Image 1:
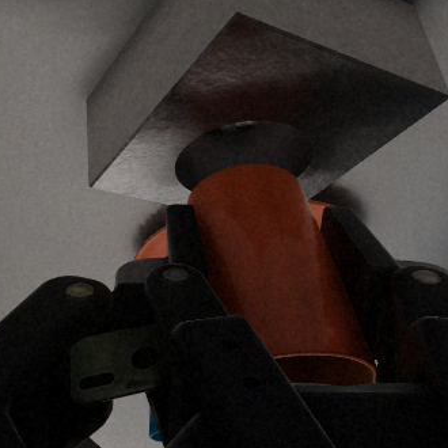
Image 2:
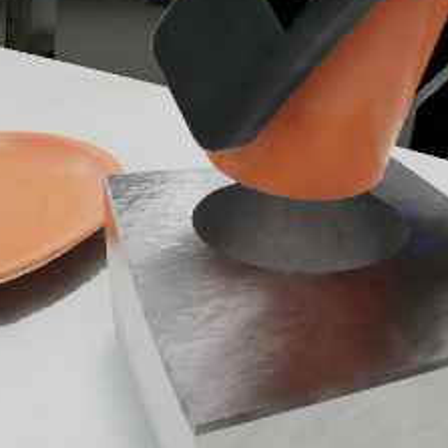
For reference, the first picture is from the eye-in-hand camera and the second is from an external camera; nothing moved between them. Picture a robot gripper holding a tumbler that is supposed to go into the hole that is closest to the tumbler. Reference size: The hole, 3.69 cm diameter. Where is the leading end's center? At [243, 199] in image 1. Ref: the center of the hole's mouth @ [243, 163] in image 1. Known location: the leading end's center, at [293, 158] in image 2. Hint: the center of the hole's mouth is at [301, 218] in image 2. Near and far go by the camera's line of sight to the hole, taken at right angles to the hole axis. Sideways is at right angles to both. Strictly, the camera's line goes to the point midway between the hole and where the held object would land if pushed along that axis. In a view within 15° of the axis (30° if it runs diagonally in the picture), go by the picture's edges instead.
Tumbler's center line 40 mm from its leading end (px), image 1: [271, 338]
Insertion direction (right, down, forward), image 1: [-0.06, -0.85, 0.53]
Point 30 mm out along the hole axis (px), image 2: [324, 33]
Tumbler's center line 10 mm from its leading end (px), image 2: [305, 100]
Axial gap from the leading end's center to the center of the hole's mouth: 9.0 mm
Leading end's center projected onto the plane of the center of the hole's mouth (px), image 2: [288, 210]
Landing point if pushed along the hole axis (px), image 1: [238, 170]
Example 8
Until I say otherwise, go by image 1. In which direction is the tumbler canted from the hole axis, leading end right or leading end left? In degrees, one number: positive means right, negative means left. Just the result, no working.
-1
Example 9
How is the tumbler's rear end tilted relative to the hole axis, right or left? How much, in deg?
Right, 1°
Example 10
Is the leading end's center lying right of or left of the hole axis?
Left
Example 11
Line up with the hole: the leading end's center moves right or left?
Right
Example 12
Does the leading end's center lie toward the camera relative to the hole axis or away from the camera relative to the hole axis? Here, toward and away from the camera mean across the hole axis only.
Away
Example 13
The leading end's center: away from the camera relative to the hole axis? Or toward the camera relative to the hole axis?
Away
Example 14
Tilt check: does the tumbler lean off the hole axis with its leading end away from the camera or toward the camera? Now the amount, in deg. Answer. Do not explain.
Away, 6°
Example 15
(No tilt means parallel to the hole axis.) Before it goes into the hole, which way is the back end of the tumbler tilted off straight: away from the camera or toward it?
The back end is tilted 6° toward the camera.
